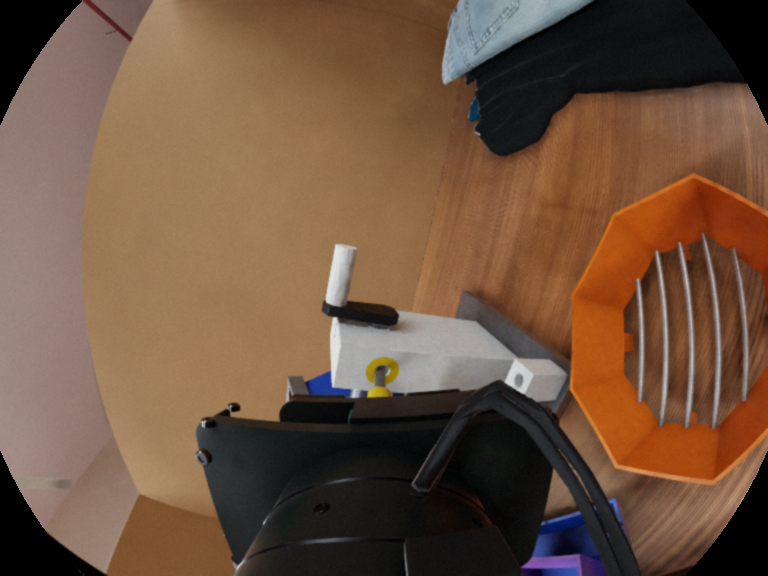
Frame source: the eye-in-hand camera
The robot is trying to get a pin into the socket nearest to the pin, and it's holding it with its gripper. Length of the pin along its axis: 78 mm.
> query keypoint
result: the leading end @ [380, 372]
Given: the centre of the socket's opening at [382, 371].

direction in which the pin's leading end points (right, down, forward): [-0.01, -0.17, 0.99]
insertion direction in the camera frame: [-0.18, -0.28, 0.94]
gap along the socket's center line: 1 mm
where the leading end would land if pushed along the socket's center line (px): [379, 371]
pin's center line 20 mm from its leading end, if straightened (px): [385, 387]

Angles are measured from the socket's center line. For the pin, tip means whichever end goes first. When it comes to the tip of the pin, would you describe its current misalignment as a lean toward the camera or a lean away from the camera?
Away

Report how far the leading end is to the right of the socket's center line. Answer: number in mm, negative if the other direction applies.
-2

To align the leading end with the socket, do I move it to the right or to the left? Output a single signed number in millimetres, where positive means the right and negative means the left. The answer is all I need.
+2

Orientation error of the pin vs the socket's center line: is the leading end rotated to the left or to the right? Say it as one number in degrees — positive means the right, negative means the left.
+8

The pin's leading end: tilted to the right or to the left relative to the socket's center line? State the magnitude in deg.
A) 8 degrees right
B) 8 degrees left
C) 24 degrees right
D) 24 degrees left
A
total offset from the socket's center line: 2 mm
